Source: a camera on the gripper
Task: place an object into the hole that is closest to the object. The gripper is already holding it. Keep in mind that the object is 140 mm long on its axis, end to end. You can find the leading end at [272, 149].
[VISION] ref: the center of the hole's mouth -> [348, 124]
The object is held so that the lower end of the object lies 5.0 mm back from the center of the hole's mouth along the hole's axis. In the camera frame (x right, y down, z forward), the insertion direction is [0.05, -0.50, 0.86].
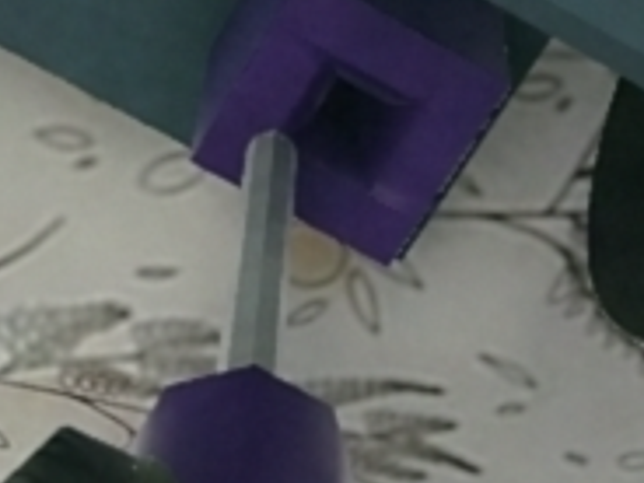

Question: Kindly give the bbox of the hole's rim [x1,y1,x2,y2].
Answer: [278, 58, 419, 188]
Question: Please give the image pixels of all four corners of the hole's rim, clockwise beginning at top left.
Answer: [330, 58], [419, 107], [366, 188], [278, 141]
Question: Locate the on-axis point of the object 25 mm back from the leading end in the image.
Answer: [264, 220]
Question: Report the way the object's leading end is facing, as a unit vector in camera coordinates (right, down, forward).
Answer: [0.04, -0.39, 0.92]
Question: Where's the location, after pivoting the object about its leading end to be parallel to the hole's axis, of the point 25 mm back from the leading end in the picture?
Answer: [262, 250]
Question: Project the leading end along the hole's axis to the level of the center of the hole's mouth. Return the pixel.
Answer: [274, 131]
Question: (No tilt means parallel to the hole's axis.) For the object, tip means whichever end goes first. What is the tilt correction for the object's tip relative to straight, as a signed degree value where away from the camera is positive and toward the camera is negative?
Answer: -7.3°
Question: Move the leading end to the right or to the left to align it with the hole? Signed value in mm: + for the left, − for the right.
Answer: -8.1
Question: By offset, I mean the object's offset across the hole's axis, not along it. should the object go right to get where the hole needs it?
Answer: yes
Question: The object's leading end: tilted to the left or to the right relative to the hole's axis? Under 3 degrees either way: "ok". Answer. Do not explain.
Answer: ok
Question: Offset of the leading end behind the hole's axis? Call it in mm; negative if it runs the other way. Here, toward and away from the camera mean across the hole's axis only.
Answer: 1.4
